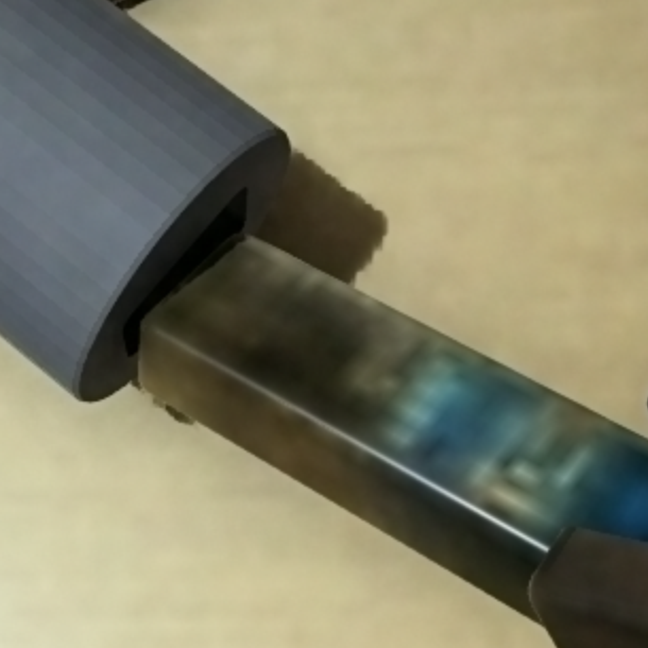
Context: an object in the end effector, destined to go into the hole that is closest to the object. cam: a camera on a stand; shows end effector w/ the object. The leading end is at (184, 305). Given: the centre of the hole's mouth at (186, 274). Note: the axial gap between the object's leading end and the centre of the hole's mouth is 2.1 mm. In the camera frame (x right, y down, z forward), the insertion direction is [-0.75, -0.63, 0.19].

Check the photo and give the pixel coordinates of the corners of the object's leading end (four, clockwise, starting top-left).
(132, 318), (237, 220), (230, 294), (131, 390)
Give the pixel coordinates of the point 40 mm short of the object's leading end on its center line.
(521, 491)
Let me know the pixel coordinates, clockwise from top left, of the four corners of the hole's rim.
(248, 180), (245, 228), (129, 361), (120, 326)
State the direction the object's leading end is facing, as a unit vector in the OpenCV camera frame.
[-0.78, -0.50, 0.39]
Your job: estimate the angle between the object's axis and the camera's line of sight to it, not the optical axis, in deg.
67°
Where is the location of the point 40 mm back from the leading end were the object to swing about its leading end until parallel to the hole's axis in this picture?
(486, 543)
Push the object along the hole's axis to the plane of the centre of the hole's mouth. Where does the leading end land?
(169, 293)
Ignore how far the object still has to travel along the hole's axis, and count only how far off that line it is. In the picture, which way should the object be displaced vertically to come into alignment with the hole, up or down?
Up
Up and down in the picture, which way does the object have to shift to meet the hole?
Up
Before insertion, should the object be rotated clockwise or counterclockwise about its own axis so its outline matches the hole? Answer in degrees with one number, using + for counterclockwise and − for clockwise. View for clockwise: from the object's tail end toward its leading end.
23
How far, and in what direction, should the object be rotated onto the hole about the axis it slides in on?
23 degrees counterclockwise
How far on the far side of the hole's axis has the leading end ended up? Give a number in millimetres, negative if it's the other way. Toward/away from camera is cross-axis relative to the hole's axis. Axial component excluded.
-0.7
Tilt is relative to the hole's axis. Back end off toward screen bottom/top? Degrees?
Toward screen top, 9°
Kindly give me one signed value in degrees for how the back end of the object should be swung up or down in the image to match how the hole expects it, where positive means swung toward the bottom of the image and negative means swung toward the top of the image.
+9°
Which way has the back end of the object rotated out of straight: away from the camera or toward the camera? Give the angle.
Toward the camera, 11°
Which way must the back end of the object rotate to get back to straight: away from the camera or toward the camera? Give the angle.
Away from the camera, 11°
